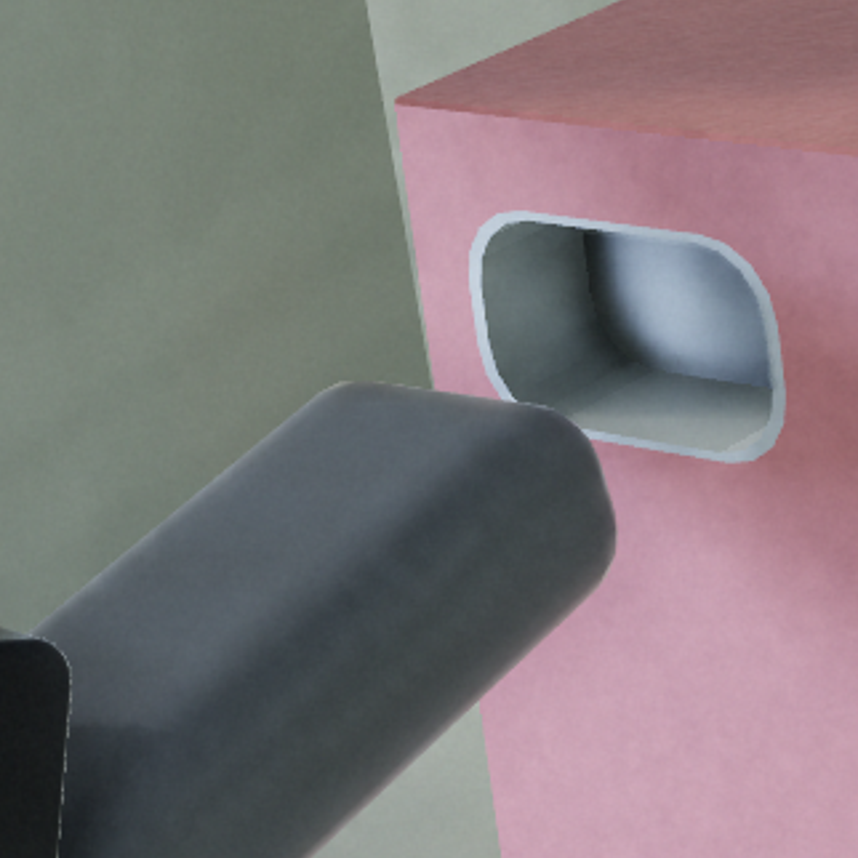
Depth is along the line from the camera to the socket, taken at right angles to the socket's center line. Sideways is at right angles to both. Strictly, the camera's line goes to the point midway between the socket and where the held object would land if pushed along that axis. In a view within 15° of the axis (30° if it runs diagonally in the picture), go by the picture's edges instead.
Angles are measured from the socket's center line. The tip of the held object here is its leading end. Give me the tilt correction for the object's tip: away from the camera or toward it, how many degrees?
Away from the camera, 5°
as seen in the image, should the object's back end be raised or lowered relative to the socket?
it should be raised.
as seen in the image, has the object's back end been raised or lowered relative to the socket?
it's been lowered.
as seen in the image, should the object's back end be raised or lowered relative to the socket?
it should be raised.
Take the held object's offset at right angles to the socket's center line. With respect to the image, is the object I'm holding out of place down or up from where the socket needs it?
down
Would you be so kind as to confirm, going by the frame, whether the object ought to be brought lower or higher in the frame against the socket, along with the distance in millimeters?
Higher, 3 mm
